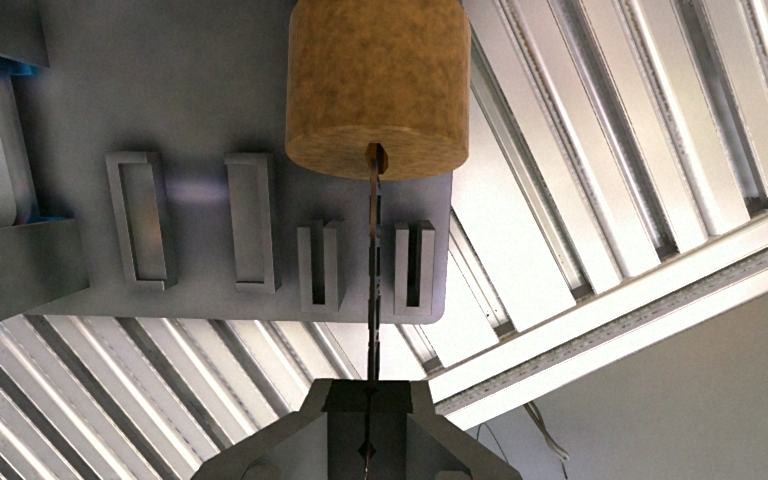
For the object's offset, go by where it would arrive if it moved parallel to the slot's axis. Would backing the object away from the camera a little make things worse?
Yes
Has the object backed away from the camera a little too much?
Yes
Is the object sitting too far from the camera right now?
Yes
